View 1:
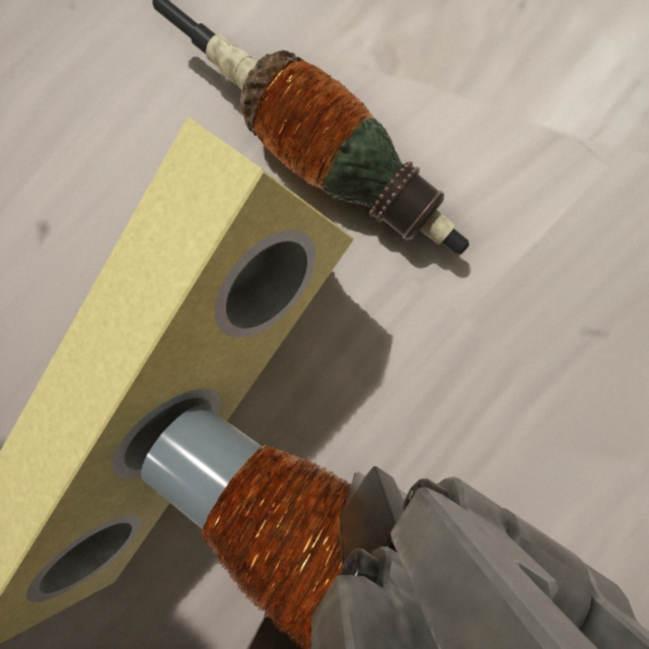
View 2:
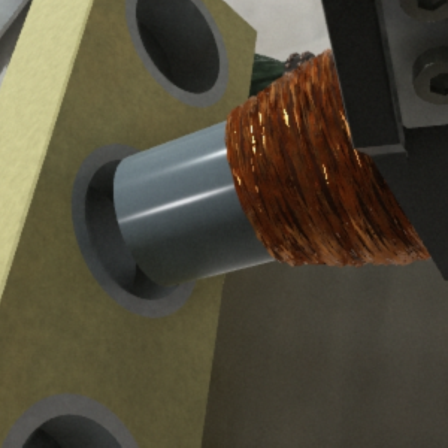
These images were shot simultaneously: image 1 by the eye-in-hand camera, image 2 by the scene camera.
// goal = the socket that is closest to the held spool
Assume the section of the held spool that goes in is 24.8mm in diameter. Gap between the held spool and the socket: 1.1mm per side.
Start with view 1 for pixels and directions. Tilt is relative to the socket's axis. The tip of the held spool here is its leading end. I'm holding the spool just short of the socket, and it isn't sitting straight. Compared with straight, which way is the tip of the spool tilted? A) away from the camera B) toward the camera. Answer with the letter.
B

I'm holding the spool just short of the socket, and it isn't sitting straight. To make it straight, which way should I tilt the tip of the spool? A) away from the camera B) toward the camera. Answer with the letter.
A

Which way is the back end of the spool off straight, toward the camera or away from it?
Away from the camera, by 4°.

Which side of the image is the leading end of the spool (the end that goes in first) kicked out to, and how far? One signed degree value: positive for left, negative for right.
12°

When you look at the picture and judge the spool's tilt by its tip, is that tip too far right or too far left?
The tip is too far left.
